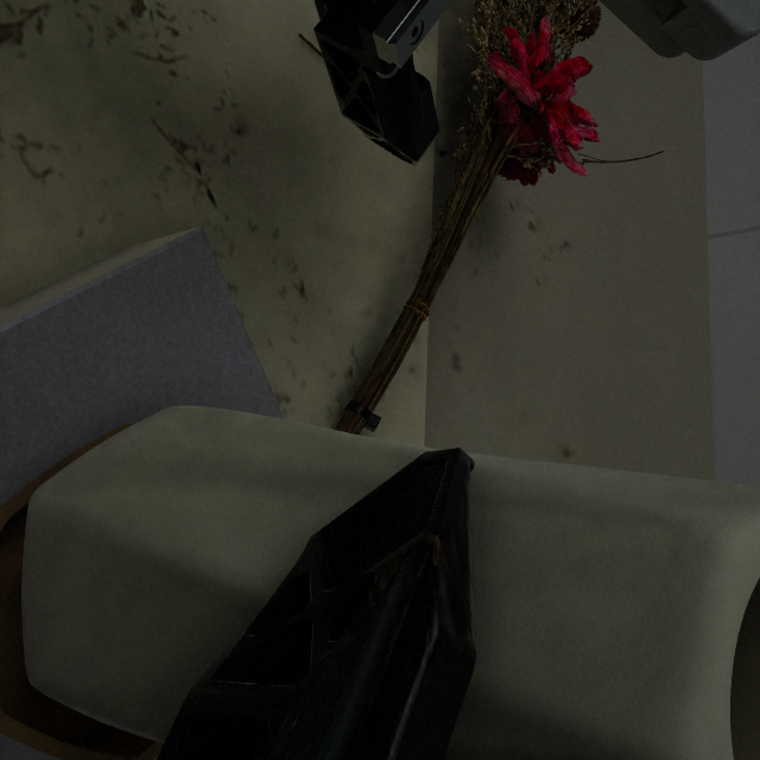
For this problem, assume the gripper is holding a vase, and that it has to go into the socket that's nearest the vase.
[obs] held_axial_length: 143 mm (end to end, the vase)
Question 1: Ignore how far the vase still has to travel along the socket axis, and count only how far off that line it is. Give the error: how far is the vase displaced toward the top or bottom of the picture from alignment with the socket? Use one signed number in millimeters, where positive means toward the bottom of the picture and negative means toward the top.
-7 mm
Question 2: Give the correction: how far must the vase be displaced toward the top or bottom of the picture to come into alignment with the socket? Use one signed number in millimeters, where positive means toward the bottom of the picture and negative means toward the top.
+7 mm
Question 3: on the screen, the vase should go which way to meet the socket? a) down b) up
a
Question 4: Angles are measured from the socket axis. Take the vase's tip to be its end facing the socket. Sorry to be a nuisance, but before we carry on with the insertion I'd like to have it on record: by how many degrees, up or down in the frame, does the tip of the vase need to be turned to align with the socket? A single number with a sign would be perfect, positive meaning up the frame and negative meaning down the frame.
-3°
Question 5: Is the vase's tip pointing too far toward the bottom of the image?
No
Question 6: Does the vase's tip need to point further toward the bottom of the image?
Yes
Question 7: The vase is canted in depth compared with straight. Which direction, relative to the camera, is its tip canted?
Away from the camera
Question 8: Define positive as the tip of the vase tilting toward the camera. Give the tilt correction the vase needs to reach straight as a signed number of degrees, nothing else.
10
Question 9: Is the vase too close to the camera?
Yes.
